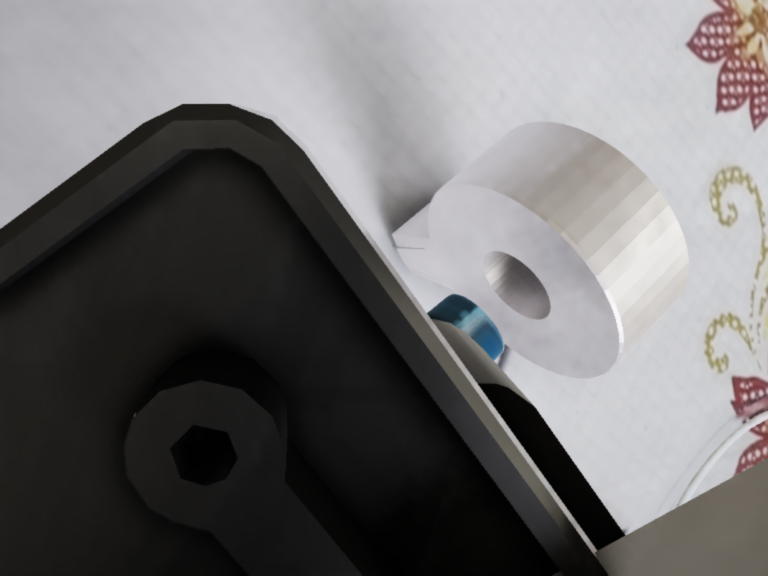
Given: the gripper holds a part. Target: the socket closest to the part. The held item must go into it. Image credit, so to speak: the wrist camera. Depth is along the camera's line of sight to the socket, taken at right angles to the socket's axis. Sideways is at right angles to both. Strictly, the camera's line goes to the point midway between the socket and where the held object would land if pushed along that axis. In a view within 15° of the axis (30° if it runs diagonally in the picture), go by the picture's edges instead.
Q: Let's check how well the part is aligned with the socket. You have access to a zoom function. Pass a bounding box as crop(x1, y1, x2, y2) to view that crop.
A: crop(400, 190, 580, 370)
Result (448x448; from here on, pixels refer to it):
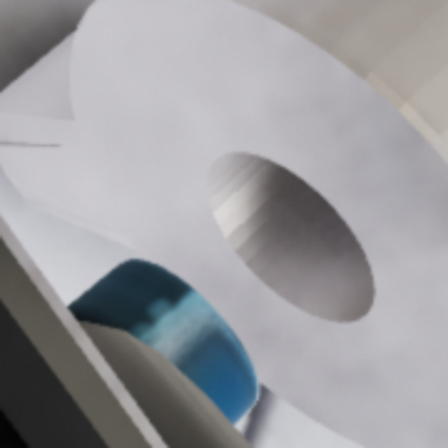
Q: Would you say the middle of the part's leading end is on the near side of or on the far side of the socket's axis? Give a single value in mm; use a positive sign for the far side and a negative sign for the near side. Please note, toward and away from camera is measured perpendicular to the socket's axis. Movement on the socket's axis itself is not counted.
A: -3.3
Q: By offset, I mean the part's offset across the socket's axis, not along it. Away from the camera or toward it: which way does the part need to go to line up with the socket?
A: away
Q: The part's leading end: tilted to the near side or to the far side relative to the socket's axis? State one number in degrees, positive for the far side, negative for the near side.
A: -2
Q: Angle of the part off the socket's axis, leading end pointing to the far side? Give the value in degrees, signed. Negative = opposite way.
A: -2
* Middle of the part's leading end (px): (187, 334)
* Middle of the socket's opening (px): (288, 238)
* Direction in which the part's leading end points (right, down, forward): [0.72, -0.61, 0.33]
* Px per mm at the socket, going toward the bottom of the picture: 12.6
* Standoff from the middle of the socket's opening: 13.7 mm
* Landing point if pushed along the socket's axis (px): (303, 224)
